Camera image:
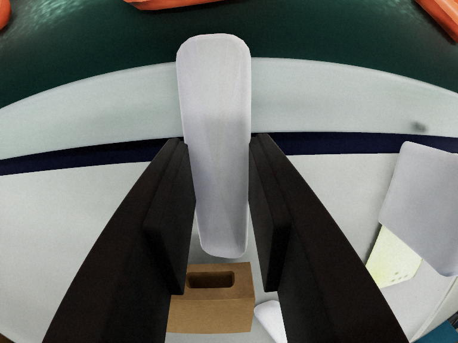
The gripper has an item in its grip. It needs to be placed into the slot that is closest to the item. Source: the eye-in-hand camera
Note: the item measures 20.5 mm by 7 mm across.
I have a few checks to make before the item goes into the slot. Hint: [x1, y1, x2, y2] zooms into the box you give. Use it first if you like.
[90, 70, 340, 320]
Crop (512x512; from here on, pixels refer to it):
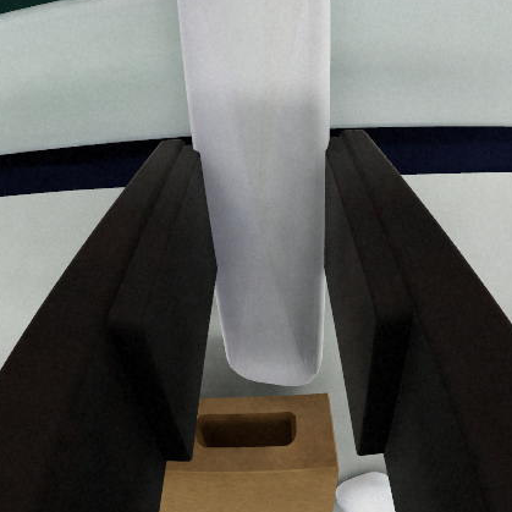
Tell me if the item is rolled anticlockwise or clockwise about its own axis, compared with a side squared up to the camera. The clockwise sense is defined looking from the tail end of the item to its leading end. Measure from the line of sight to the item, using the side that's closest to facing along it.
Clockwise
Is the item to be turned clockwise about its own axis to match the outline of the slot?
No
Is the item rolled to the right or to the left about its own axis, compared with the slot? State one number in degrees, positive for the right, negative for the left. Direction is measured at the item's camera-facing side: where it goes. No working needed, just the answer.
-13.2
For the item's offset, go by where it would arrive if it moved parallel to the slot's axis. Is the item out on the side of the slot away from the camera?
Yes
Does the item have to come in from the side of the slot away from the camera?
Yes
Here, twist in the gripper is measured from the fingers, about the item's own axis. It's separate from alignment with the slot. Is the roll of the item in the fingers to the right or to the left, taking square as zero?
Left
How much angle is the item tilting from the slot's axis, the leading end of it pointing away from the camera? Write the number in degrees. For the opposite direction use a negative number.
1.2
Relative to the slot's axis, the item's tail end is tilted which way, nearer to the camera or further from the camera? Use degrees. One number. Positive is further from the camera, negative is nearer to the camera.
-1.2
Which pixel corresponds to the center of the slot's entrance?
(245, 430)
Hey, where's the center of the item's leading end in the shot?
(275, 376)
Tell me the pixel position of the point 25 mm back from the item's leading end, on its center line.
(269, 296)
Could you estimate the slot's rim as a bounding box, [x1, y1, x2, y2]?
[195, 411, 296, 447]
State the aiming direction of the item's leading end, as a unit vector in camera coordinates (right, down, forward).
[0.03, 0.85, 0.53]
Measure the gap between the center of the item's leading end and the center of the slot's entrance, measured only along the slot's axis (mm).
6.6 mm
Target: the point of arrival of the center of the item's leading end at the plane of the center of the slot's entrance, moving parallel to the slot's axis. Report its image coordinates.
(276, 392)
